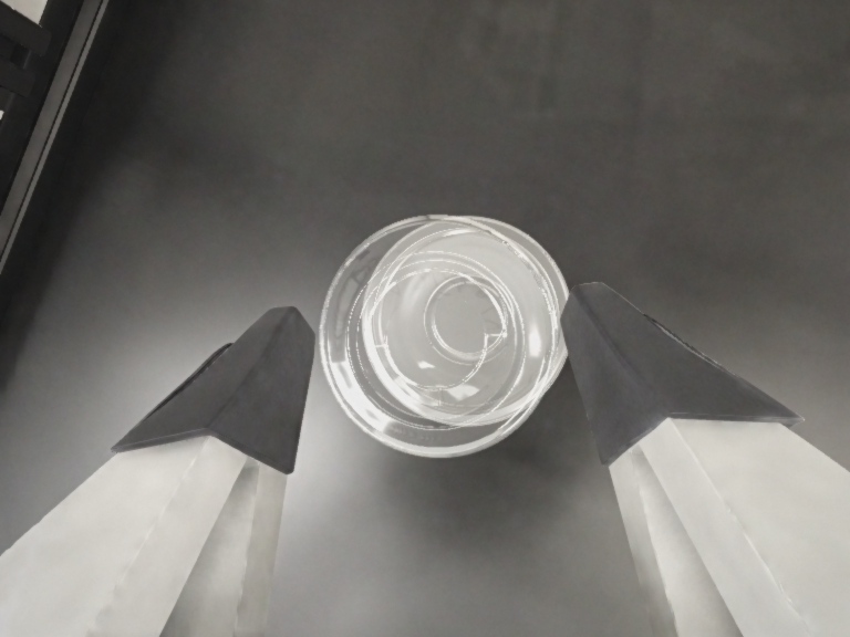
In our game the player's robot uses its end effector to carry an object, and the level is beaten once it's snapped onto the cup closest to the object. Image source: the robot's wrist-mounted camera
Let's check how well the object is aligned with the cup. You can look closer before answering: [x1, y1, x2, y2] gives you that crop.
[210, 140, 650, 580]
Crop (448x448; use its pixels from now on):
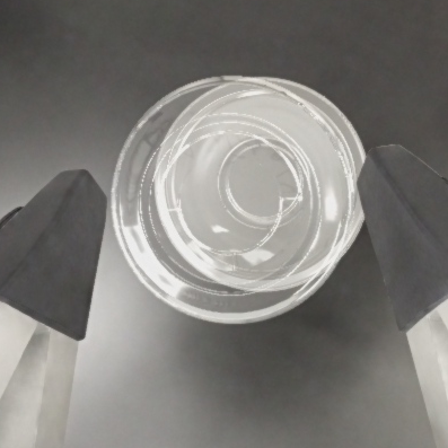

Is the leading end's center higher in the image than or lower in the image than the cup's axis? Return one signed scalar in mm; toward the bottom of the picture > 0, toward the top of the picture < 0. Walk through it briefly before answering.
Leading end at (230, 200), cup at (257, 184)
Gap along the axis ≈ 3.7 mm
Pushed straight on, it lands at (232, 199)
Its miss has a component of 14.6 px toward the bottom of the picture
Scale that way ≈ 4.91 px/mm
Offset = 14.6 / 4.91 = 3.0 mm
Answer: 3.0

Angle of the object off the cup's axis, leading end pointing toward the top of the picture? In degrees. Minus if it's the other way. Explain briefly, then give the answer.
Leading end at (230, 200)
10 mm back along its center line: (226, 204)
If it were straight, that would be at (223, 204)
The difference has a component of 0.7 px toward the bottom of the picture
At about 5.83 px/mm, that's 0.7 / 5.83 = 0.1 mm
Its back end leans asin(0.1 / 10) = 1° that way, so its leading end points toward the top of the picture
Answer: 1

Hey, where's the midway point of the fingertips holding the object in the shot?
(228, 190)

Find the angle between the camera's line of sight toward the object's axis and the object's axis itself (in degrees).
5 degrees

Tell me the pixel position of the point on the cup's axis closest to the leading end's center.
(256, 185)
